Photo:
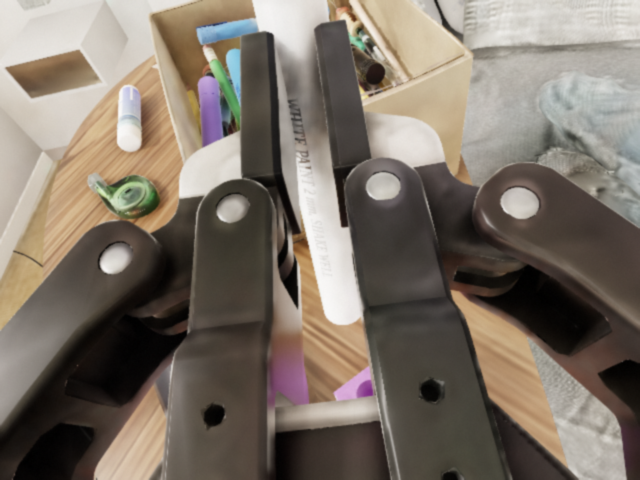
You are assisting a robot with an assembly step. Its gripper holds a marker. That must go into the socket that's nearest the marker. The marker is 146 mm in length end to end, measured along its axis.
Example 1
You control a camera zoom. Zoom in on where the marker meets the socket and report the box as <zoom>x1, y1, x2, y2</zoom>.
<zoom>210, 180, 470, 440</zoom>
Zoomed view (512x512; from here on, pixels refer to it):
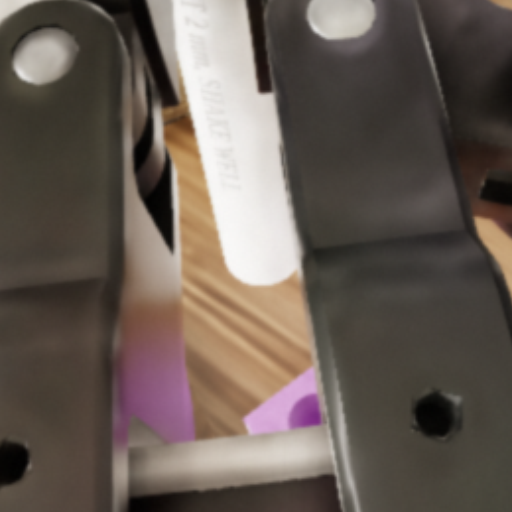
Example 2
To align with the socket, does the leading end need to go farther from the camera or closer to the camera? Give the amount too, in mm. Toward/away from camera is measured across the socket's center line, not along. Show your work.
Leading end at [264, 257], socket at [317, 423]
Gap along the axis ≈ 85.0 mm
Pushed straight in, it lands at [302, 412]
Its miss has a component of 13.8 px farther from the camera
Scale that way ≈ 4.0 px/mm
Offset = 13.8 / 4.0 = 3.4 mm
Final answer: Closer, 3.4 mm
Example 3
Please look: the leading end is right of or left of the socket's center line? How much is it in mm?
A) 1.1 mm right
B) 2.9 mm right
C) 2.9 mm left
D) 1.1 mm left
C
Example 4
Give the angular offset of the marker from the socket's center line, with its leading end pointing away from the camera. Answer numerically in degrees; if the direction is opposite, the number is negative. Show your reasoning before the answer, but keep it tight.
Leading end at [264, 257]
30 mm back along its center line: [242, 130]
If it were straight, that would be at [240, 163]
The difference has a component of 34.4 px farther from the camera
At about 5.36 px/mm, that's 34.4 / 5.36 = 6.4 mm
Its rear end leans asin(6.4 / 30) = 12° that way, so its leading end points closer to the camera
Final answer: -12
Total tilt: 13 degrees
